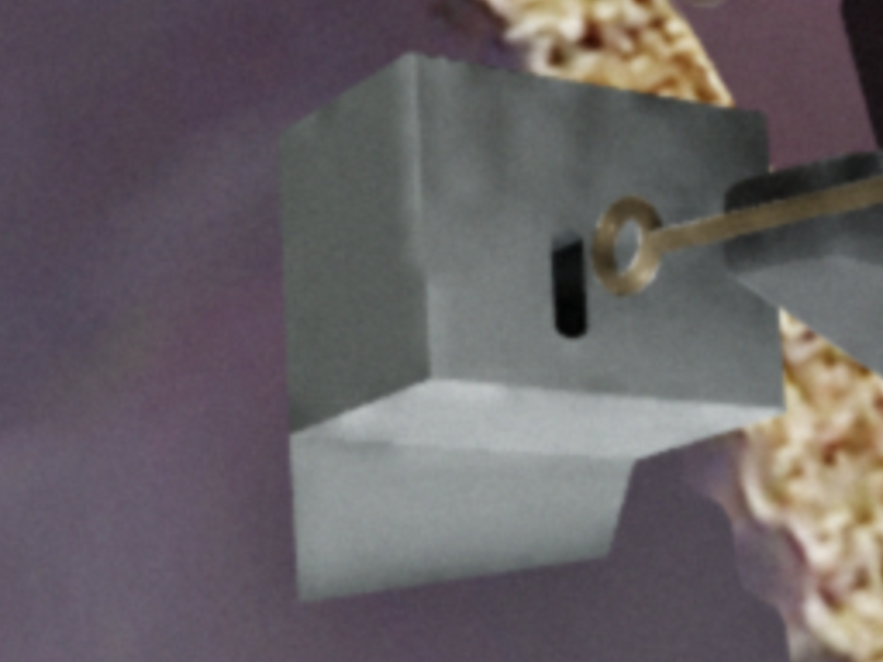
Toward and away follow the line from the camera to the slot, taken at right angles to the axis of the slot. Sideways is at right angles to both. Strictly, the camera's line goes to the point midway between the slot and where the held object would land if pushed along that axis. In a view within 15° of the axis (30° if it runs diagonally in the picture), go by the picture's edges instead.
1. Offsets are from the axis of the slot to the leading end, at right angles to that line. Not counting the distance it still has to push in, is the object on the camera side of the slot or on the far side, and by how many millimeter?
On the camera side, 1.1 mm.
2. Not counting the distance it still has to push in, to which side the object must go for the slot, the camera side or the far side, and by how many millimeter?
To the far side, 1.1 mm.
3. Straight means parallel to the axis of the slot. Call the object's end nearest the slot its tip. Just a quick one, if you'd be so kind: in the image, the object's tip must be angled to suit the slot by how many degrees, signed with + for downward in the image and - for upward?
+9°
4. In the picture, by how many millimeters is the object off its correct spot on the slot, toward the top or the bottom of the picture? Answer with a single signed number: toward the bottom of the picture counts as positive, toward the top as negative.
-1.5 mm
